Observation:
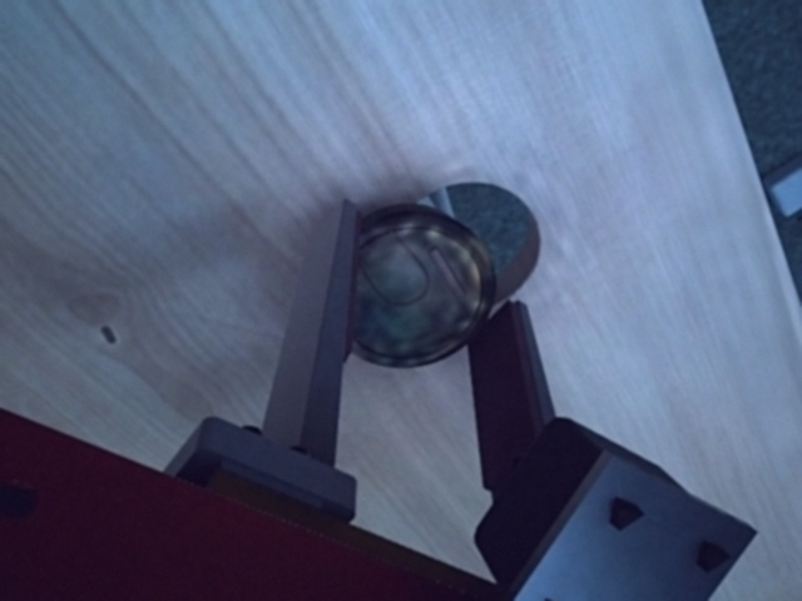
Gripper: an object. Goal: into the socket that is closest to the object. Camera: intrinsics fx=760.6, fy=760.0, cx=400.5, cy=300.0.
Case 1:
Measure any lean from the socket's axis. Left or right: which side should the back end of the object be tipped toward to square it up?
Left

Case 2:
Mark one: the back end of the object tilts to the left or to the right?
right

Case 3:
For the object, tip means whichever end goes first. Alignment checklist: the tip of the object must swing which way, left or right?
right

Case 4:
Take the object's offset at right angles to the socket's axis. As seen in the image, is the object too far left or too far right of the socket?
Too far left

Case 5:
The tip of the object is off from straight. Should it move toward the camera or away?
toward

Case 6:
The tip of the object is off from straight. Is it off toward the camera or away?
away

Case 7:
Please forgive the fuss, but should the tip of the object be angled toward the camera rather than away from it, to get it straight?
Yes
